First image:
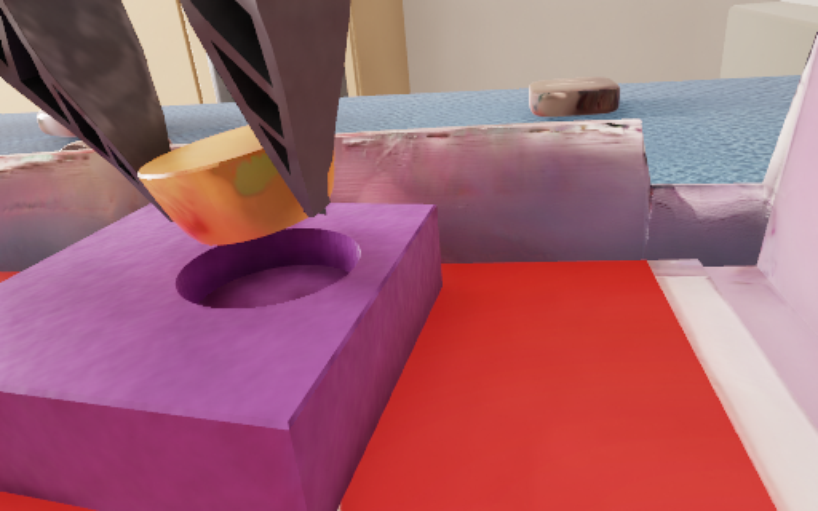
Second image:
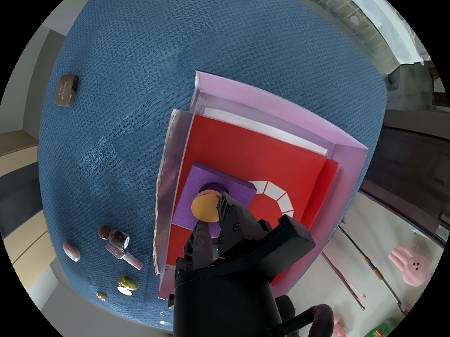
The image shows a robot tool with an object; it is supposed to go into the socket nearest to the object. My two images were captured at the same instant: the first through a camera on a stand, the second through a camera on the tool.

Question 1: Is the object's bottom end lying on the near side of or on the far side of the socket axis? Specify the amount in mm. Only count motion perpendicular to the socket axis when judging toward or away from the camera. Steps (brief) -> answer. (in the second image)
The second image: leading end at (210, 200), socket at (213, 196)
The first image: leading end at (264, 215), socket at (270, 262)
Let g be the gap along the axis, d the offset away from the second image's camera, and s the offset to the right in the second image
s ≈ -4.4 mm
In the second image it looks 4.0 mm out along the axis: 0.44 g + 0.9 d + 0.02 s = 4.0
In the first image it looks 10.3 mm out along the axis: 0.92 g + 0.07 d - 0.39 s = 10.3
Solving: g = 9.3 mm, d = 0.0 mm
Answer: 0.0 mm
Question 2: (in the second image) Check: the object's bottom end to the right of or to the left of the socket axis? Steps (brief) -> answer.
Leading end at (210, 200), socket at (213, 196)
Gap along the axis ≈ 9.3 mm
Pushed straight in, it lands at (210, 196)
Its miss has a component of 3.6 px left
Scale that way ≈ 0.83 px/mm
Offset = 3.6 / 0.83 = 4.3 mm
Answer: left
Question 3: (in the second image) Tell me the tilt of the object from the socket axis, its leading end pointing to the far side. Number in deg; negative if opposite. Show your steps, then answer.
Leading end at (210, 200)
10 mm back along its center line: (209, 205)
If it were straight, that would be at (210, 204)
The difference has a component of 1.2 px to the far side
At about 0.79 px/mm, that's 1.2 / 0.79 = 1.5 mm
Its rear end leans asin(1.5 / 10) = 9° that way, so its leading end points to the near side
Answer: -9
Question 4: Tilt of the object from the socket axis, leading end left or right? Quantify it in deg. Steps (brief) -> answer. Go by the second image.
Leading end at (210, 200)
10 mm back along its center line: (209, 205)
If it were straight, that would be at (210, 204)
The difference has a component of 0.3 px left
At about 0.91 px/mm, that's 0.3 / 0.91 = 0.3 mm
Its rear end leans asin(0.3 / 10) = 2° that way, so its leading end points right
Answer: 2° right
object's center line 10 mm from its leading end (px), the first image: (247, 171)
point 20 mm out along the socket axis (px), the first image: (251, 172)
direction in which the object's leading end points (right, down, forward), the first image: [0.24, 0.89, 0.39]
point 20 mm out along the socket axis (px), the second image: (214, 204)
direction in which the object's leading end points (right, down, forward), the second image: [-0.04, -0.41, 0.91]
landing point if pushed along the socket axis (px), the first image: (272, 254)
